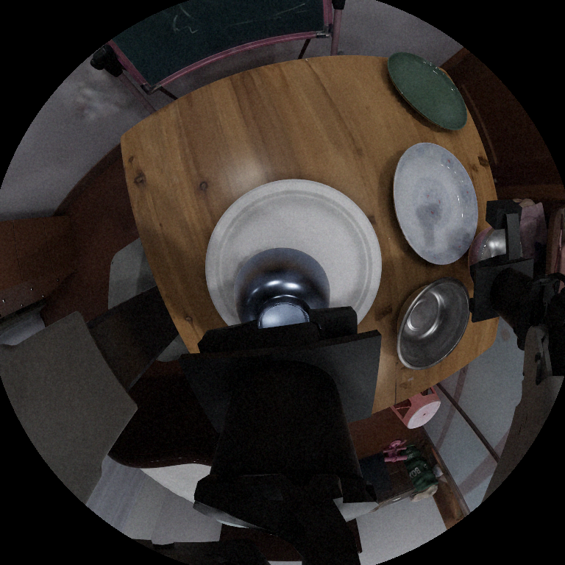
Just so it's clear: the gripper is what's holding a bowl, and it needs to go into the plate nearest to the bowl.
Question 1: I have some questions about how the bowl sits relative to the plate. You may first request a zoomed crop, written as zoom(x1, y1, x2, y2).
zoom(130, 160, 400, 430)
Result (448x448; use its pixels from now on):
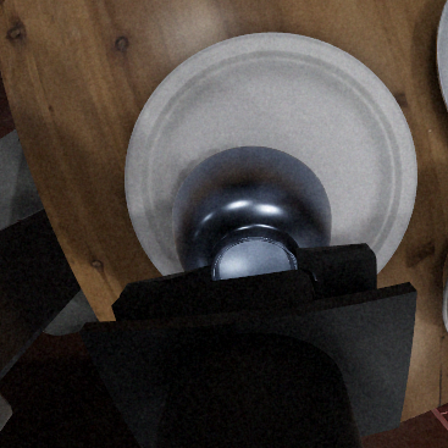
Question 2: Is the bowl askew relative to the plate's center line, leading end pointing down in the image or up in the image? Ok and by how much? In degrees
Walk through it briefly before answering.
Leading end at [251, 222]
50 mm back along its center line: [254, 263]
If it were straight, that would be at [251, 248]
The difference has a component of 16.5 px down in the image
At about 1.58 px/mm, that's 16.5 / 1.58 = 10.4 mm
Its back end leans asin(10.4 / 50) = 12° that way, so its leading end points up in the image
Final answer: Up, 12°
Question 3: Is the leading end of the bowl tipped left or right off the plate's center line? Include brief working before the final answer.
Leading end at [251, 222]
50 mm back along its center line: [254, 263]
If it were straight, that would be at [251, 248]
The difference has a component of 3.1 px right
At about 1.72 px/mm, that's 3.1 / 1.72 = 1.8 mm
Its back end leans asin(1.8 / 50) = 2° that way, so its leading end points left
Final answer: Left
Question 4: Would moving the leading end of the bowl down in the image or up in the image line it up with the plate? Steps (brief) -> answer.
Leading end at [251, 222], plate at [275, 188]
Gap along the axis ≈ 16.8 mm
Pushed straight in, it lands at [252, 215]
Its miss has a component of 27.1 px down in the image
Scale that way ≈ 1.29 px/mm
Offset = 27.1 / 1.29 = 21.0 mm
Final answer: Up
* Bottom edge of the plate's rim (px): [272, 308]
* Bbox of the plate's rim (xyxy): [141, 51, 401, 307]
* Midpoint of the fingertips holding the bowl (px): [254, 267]
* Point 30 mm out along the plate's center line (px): [278, 197]
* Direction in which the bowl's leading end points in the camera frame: [-0.03, -0.44, 0.90]
